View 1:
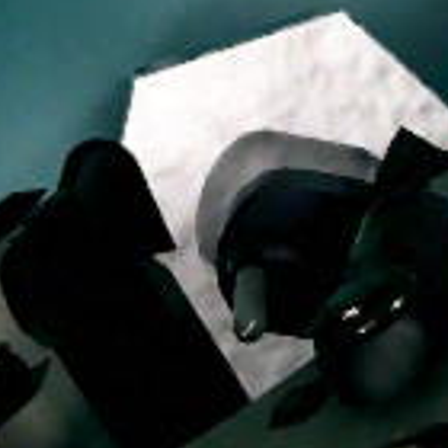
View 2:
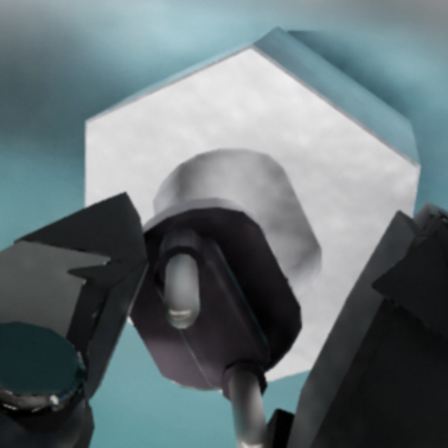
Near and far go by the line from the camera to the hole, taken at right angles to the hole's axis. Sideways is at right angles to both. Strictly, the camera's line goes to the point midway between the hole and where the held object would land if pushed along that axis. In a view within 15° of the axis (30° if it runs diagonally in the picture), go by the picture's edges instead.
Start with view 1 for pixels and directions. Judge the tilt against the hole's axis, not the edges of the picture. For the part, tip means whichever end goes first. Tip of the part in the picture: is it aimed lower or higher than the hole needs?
higher

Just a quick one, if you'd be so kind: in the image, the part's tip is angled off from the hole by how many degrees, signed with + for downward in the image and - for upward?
-16°

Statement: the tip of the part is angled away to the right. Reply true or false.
true

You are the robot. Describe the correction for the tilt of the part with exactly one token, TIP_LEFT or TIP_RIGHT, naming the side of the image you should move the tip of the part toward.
TIP_LEFT
